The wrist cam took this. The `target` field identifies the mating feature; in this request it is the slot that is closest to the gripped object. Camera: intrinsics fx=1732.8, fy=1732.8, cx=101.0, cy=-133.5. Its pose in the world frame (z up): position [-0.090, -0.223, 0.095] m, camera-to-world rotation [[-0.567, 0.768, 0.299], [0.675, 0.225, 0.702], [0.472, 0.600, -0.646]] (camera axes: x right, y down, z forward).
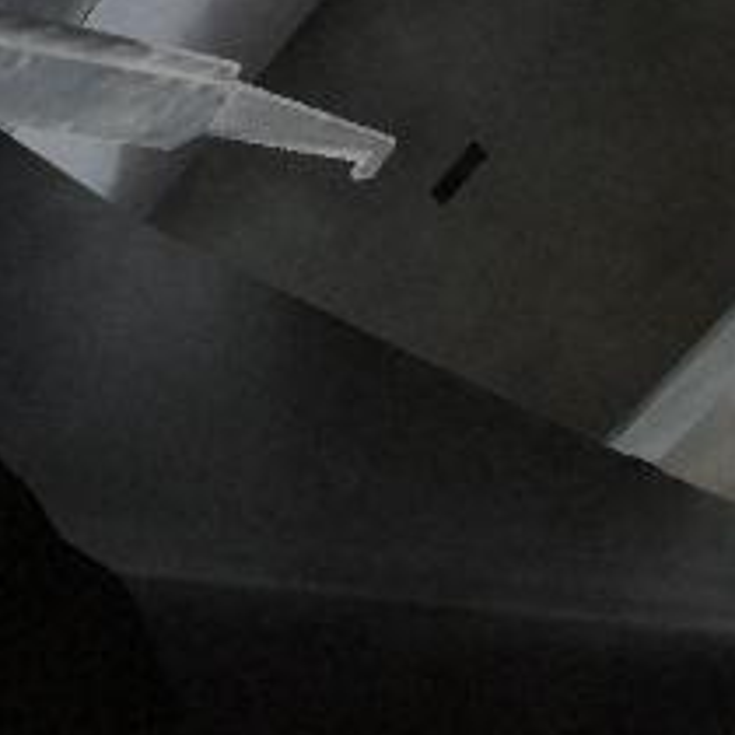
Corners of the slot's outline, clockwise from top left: [474, 140], [487, 155], [442, 207], [429, 191]

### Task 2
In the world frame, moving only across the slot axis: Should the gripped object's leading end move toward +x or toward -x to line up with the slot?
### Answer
-x

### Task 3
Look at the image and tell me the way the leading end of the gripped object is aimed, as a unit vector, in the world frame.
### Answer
[0.03, 1.00, -0.04]
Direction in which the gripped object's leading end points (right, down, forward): [0.63, 0.22, 0.74]

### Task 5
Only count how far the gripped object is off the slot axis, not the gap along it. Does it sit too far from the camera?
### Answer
Yes.
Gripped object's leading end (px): [383, 158]
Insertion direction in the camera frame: [0.68, 0.23, 0.70]
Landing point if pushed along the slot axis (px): [435, 168]

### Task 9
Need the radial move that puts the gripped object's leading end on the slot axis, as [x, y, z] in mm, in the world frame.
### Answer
[-1.7, 0.0, 2.6]

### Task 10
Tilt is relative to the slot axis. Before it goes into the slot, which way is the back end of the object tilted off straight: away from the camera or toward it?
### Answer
The back end is tilted 3° toward the camera.
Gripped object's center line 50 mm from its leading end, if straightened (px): [79, 100]
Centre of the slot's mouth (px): [458, 173]
